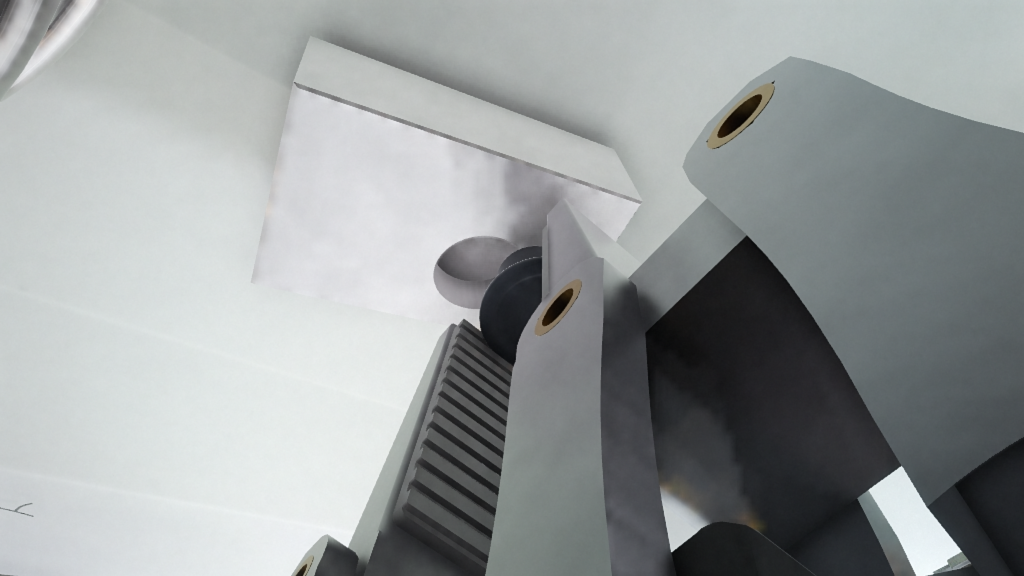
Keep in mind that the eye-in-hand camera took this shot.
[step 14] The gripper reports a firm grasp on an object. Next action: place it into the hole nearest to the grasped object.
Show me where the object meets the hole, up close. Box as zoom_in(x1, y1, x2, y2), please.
zoom_in(320, 90, 620, 390)
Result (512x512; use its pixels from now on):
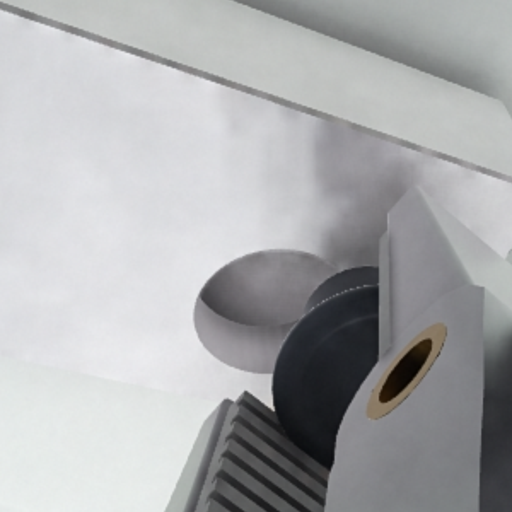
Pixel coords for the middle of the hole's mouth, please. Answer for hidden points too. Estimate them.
(275, 314)
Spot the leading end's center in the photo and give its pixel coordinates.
(364, 323)
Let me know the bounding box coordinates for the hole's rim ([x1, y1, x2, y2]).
[193, 248, 355, 374]
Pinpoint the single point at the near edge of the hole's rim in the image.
(259, 250)
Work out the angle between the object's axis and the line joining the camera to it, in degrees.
28
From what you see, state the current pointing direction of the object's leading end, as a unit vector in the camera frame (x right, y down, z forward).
[-0.08, -0.46, 0.88]
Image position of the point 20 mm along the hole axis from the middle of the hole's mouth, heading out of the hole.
(291, 423)
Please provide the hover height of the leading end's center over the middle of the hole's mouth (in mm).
5
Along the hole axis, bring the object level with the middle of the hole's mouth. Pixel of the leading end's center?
(357, 296)
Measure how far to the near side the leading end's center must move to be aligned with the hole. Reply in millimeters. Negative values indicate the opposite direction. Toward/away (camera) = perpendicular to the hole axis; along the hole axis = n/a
0
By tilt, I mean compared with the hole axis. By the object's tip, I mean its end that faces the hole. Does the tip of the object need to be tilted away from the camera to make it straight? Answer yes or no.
no
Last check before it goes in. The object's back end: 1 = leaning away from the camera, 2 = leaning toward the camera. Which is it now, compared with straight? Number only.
2
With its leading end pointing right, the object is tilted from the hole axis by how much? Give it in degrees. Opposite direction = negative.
1
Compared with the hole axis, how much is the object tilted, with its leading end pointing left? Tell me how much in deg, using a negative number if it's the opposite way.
-1
